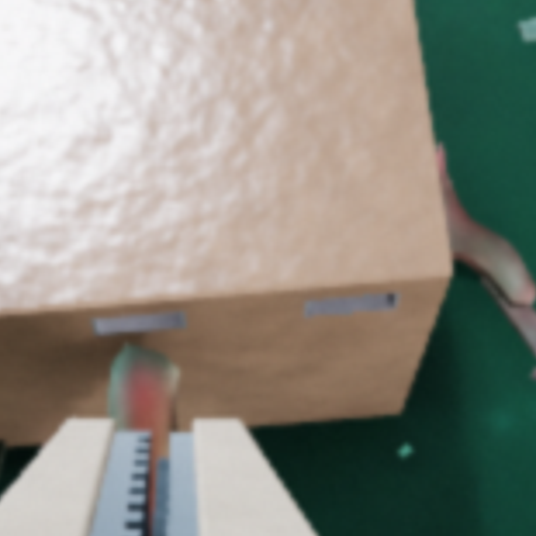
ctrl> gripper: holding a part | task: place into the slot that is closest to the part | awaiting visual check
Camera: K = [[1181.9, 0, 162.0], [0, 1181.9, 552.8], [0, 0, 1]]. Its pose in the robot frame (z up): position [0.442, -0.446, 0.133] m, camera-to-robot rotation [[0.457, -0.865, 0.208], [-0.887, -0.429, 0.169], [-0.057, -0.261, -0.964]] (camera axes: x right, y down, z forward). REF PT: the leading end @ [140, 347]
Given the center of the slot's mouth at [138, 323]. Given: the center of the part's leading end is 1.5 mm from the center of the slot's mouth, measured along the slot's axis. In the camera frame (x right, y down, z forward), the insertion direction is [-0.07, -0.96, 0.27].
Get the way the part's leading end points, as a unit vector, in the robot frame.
[0.87, 0.50, 0.03]

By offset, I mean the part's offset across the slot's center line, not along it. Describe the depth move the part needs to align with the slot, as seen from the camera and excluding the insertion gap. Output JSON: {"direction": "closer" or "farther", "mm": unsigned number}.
{"direction": "closer", "mm": 2.1}

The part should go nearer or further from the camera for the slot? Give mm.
Nearer, 2.1 mm.

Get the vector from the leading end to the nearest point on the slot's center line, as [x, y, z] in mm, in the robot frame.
[0.1, -0.1, 2.1]

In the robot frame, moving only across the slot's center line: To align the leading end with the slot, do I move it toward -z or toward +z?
+z

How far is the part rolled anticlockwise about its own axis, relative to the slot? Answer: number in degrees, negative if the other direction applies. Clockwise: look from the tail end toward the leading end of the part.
-4

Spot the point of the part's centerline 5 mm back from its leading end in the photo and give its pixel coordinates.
[142, 395]

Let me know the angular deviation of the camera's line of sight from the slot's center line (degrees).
64°

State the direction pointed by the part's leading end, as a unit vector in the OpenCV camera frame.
[-0.05, -0.97, 0.24]

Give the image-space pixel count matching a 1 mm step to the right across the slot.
10.5

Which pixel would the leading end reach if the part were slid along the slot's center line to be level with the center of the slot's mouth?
[139, 333]

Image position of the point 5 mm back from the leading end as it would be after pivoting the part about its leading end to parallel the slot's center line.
[143, 394]

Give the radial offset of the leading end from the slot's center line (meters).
0.0021 m
